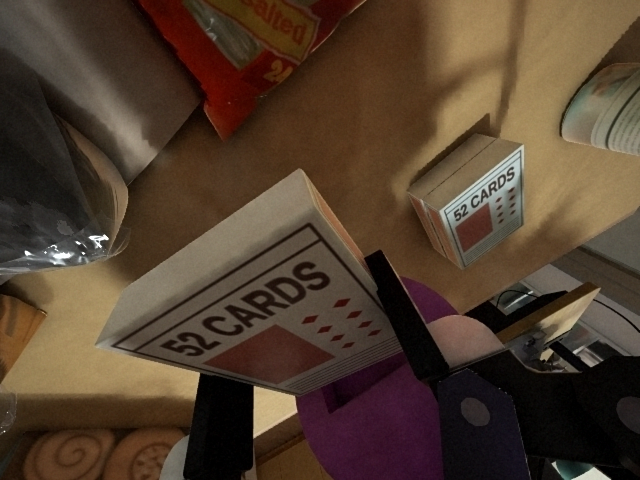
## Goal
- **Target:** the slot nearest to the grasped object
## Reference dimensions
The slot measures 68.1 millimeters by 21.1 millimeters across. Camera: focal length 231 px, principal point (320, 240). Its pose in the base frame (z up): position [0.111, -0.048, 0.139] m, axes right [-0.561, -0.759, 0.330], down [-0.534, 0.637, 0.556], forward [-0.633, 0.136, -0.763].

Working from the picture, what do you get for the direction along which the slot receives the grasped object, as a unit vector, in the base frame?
[-1.00, 0.00, 0.00]
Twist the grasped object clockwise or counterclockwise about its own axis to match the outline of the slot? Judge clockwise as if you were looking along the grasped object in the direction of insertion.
counterclockwise
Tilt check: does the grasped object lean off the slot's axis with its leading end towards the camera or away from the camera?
away
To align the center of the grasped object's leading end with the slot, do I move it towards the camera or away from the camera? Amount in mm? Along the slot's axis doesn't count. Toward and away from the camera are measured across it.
away, 0.3 mm
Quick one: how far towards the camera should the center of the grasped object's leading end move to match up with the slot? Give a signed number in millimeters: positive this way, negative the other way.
-0.3
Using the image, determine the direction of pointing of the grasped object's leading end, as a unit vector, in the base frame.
[-1.00, 0.07, -0.01]
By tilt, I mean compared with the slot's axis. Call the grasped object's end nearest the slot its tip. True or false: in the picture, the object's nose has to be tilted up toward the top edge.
True
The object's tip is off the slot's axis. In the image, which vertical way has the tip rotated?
Down
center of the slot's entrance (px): (369, 361)
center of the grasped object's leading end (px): (350, 352)
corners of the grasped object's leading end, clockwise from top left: (294, 360), (401, 308), (420, 343), (298, 397)
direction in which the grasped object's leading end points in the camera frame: [0.50, 0.58, 0.65]
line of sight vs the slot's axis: 25.9°
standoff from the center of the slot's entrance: 23.1 mm
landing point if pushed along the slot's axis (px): (369, 362)
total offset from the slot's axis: 0.3 mm
